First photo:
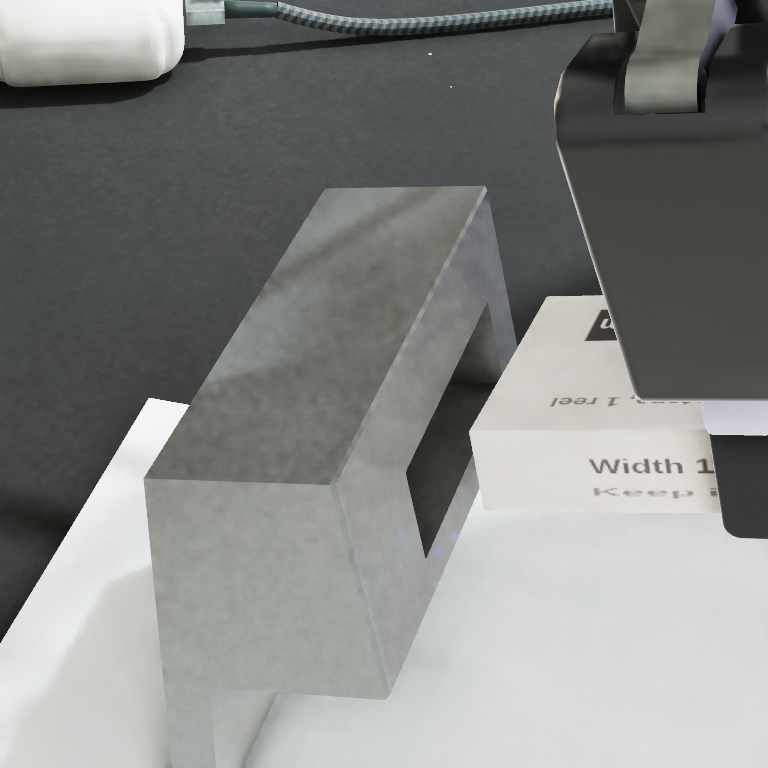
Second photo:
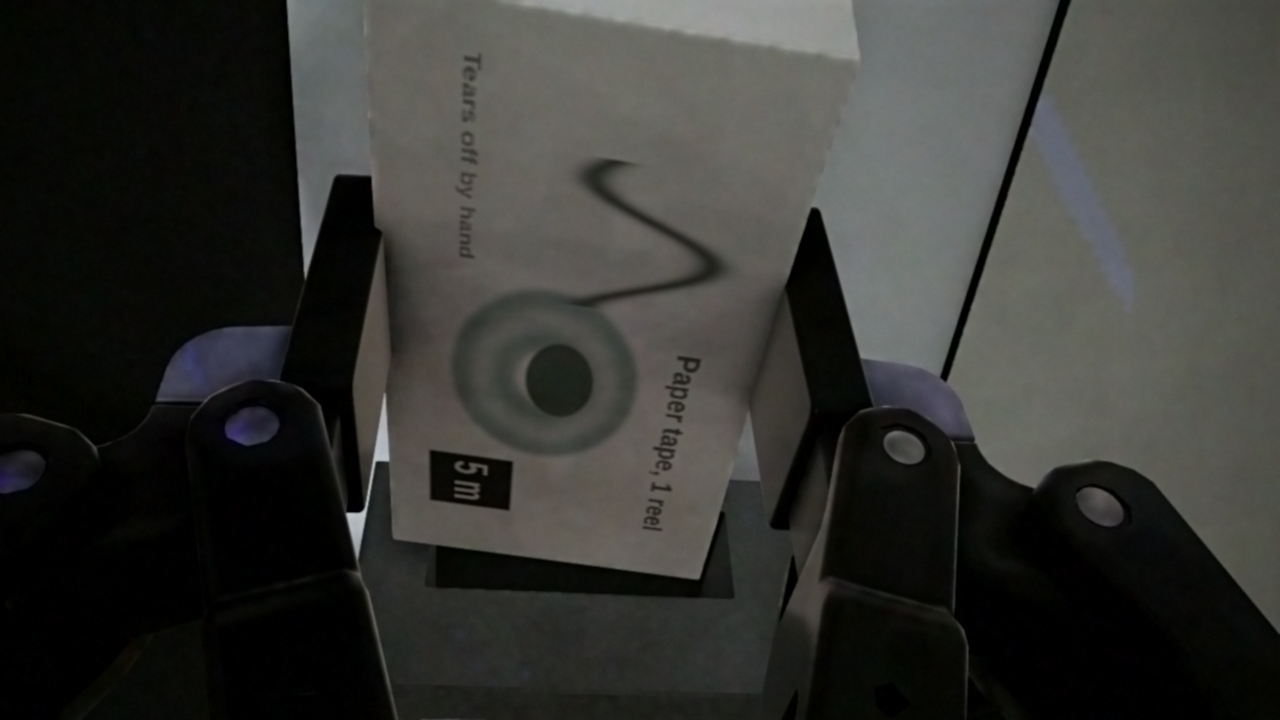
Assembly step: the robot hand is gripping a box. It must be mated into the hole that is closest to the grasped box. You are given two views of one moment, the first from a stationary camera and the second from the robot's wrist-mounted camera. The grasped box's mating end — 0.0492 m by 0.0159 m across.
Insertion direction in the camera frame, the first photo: [-0.93, -0.02, 0.35]
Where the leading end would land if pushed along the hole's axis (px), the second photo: (549, 554)
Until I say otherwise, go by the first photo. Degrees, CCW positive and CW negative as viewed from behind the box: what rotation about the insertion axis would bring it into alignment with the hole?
6°
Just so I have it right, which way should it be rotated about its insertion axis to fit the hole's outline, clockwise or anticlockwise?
Anticlockwise
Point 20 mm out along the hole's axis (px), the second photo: (594, 473)
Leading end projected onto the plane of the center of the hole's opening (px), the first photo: (464, 398)
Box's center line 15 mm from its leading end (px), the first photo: (597, 398)
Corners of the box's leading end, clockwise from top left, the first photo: (545, 295), (557, 370), (483, 511), (467, 431)
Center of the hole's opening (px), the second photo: (582, 547)
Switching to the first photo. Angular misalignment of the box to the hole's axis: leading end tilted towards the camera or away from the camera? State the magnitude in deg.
Away, 1°
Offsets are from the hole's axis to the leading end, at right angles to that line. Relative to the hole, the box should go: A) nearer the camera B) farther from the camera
A
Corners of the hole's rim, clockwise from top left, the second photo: (435, 497), (724, 511), (735, 599), (424, 587)
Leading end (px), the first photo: (515, 399)
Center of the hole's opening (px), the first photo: (457, 425)
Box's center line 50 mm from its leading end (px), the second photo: (583, 295)
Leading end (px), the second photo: (553, 520)
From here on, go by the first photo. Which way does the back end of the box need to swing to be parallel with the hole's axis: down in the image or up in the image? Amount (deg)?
Down, 1°
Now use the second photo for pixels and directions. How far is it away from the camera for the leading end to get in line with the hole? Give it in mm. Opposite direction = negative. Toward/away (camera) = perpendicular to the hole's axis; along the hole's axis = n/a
+2
